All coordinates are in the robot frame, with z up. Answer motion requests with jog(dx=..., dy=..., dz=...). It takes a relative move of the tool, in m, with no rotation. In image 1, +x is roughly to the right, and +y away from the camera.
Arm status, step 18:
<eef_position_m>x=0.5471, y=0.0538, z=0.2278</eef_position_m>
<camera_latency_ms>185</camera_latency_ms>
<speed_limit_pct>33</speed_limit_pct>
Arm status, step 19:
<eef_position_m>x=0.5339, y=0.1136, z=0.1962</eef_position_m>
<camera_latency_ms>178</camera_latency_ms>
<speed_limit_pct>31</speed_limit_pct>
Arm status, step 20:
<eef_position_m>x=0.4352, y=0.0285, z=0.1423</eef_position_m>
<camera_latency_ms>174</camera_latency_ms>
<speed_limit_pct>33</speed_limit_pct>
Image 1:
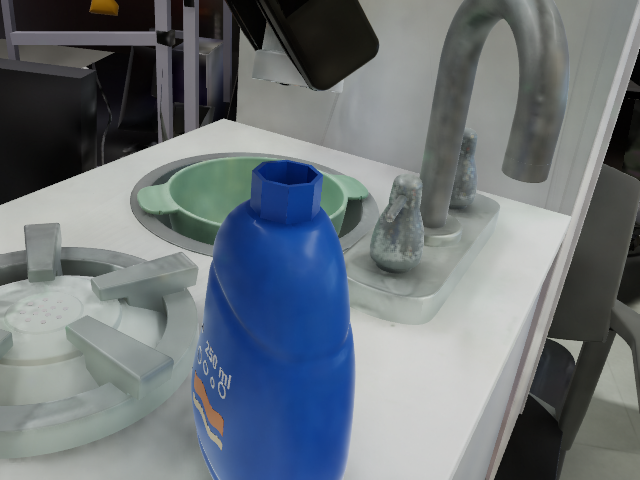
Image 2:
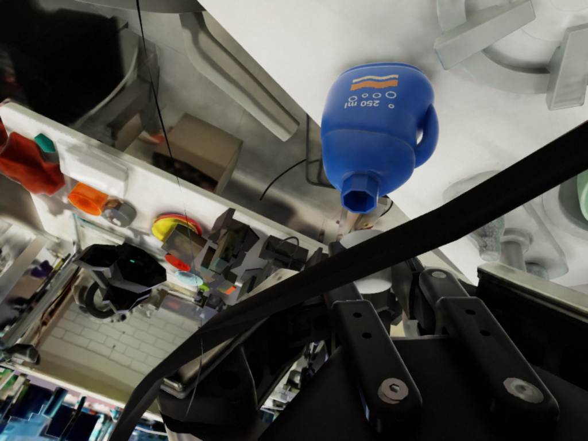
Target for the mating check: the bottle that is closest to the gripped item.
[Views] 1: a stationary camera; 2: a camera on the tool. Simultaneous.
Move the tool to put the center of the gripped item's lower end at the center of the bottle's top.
jog(dx=-0.0017, dy=-0.0066, dz=-0.0229)
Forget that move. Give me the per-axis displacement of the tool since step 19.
x=-0.0987, y=-0.0851, z=-0.0539
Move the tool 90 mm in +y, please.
jog(dx=0.0000, dy=0.0900, dz=0.0000)
